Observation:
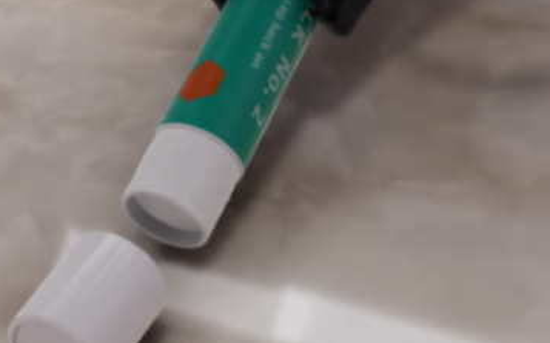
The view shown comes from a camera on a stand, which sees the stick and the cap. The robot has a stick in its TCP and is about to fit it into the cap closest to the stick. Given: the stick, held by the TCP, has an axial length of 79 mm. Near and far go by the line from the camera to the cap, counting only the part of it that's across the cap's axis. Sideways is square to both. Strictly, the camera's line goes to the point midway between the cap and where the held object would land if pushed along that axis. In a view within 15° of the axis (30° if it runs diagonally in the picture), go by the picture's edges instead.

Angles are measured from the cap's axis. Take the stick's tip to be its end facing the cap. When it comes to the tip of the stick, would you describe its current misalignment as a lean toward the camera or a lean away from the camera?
Away
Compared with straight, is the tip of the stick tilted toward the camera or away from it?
The tip is tilted 13° away from the camera.
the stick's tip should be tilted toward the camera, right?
yes
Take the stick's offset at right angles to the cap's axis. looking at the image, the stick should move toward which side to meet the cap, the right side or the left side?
the left side
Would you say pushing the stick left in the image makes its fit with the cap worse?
No
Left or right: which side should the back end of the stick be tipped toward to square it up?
Right
